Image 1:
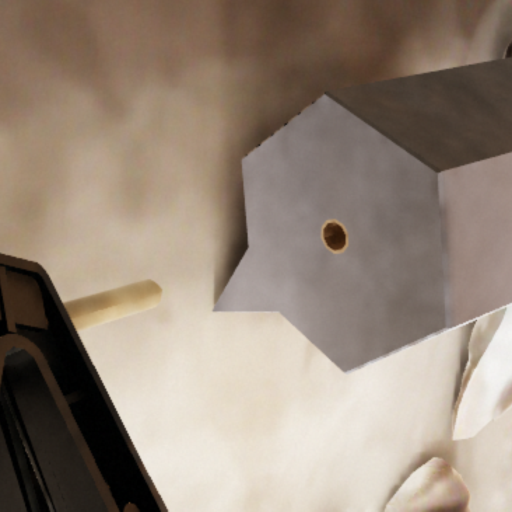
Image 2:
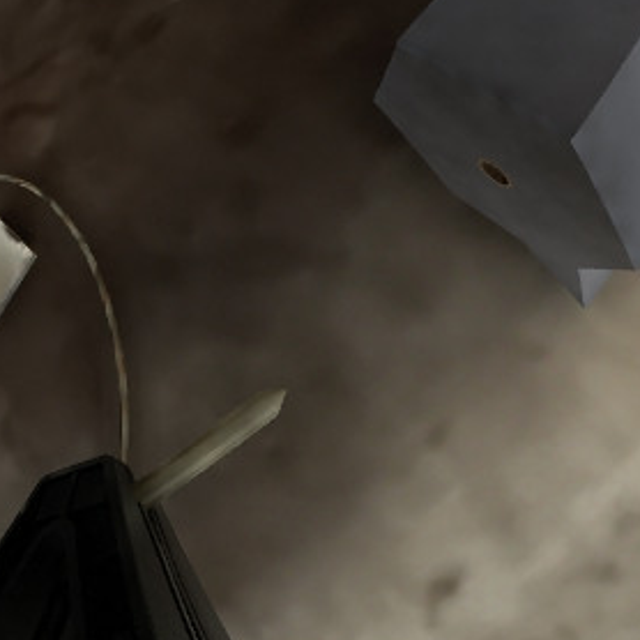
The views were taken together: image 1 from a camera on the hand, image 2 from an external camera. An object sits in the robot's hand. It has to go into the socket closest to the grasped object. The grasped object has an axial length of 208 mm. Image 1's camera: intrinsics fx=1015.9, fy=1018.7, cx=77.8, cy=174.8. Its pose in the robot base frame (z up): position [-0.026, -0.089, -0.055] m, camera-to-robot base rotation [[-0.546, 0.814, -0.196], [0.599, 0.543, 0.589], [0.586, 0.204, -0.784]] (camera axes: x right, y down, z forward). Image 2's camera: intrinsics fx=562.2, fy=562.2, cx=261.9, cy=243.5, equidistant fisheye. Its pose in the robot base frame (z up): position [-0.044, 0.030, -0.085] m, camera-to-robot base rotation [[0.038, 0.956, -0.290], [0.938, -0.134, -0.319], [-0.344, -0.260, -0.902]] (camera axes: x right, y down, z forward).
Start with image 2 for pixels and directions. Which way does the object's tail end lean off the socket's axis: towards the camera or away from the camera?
towards
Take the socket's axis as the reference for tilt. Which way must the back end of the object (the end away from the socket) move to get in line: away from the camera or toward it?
Away from the camera
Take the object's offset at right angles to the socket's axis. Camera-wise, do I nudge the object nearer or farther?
farther
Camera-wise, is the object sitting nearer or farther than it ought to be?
nearer
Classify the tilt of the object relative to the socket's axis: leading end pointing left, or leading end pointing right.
right
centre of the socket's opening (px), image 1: [334, 236]
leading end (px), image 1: [162, 289]
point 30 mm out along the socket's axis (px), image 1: [195, 278]
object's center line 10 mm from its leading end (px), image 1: [116, 303]
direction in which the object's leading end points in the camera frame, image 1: [0.65, -0.09, 0.75]
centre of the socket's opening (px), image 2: [494, 173]
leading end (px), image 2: [286, 389]
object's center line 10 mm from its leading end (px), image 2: [224, 436]
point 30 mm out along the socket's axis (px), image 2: [352, 346]
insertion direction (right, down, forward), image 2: [0.65, -0.76, -0.03]
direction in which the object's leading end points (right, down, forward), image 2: [0.79, -0.60, 0.12]
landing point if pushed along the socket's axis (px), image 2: [484, 155]
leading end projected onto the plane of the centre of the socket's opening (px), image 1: [353, 231]
